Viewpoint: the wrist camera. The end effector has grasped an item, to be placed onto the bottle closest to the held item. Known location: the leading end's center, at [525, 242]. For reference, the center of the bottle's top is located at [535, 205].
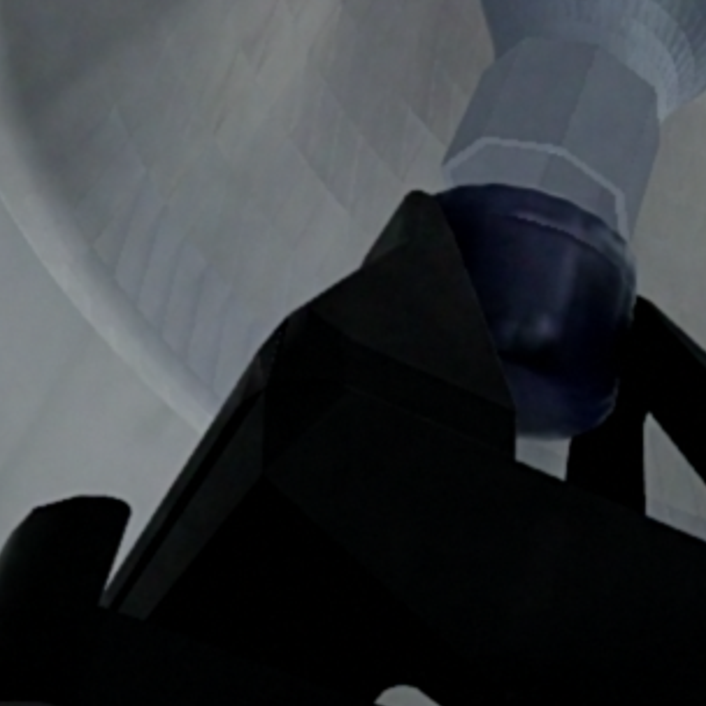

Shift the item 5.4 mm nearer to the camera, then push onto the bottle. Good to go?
Not yet. Tilt the item's rear end 5.0° to the left and 3.9° nearer to the camera, pivoting on its leading end. Then make that move, and guide it straight on.
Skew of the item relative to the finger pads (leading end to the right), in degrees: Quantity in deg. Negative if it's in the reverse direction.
0.1
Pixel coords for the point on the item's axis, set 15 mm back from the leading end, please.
[501, 333]
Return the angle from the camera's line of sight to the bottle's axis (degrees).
54.0°
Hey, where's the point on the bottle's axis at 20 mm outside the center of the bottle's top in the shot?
[493, 319]
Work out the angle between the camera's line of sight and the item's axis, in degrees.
59.8°
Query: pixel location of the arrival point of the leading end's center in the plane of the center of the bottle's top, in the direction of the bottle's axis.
[530, 226]
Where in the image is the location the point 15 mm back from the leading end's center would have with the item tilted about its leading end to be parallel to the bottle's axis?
[493, 327]
